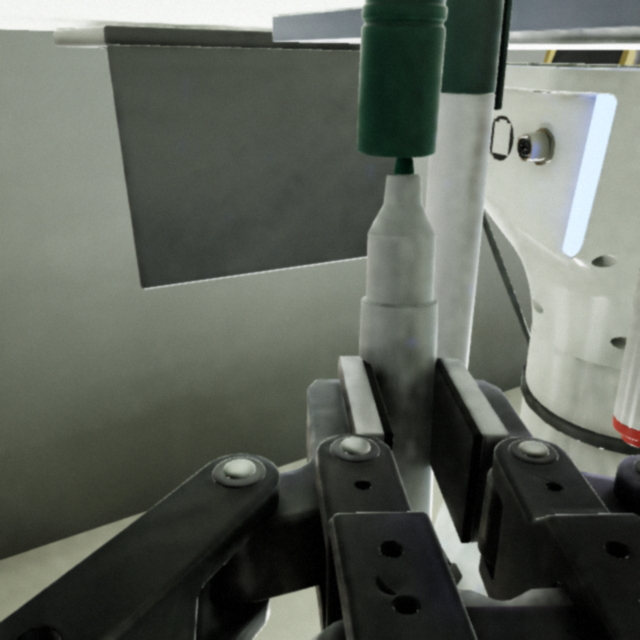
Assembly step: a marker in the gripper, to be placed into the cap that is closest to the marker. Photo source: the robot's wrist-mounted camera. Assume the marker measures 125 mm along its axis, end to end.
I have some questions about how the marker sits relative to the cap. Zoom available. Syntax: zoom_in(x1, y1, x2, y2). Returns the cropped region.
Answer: zoom_in(320, 110, 480, 270)
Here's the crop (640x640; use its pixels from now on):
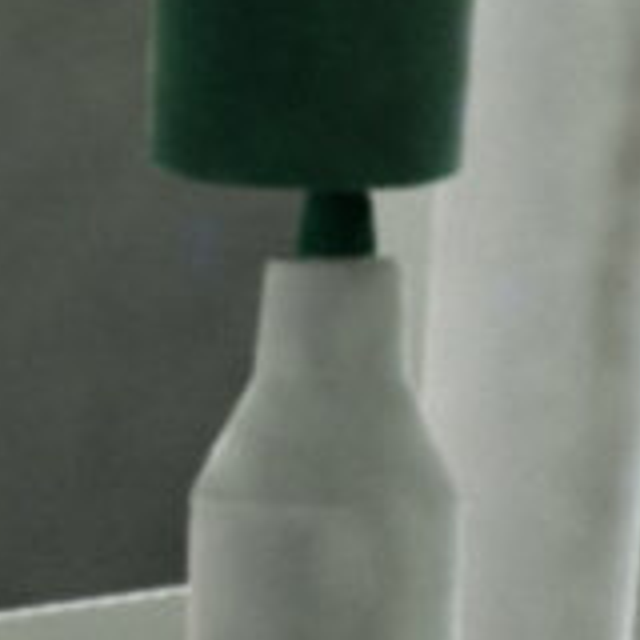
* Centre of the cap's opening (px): (303, 167)
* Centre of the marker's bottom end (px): (338, 177)
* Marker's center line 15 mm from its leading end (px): (329, 473)
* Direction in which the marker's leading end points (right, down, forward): [0.00, -0.98, -0.22]
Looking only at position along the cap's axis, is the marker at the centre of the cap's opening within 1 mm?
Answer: Yes
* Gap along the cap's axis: 0.5 mm
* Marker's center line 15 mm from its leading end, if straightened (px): (324, 466)
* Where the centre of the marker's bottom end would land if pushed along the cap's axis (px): (338, 167)
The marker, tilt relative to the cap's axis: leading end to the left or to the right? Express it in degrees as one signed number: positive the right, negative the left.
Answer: -1
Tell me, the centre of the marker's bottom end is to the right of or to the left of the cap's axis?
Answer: Right
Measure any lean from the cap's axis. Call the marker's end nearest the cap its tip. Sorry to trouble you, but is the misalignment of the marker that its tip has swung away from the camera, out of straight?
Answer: Yes
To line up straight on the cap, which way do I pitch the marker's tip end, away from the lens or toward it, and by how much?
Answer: Toward the lens, 8°
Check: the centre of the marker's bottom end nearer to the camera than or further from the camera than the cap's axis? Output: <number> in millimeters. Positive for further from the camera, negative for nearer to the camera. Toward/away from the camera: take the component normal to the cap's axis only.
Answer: 0.3
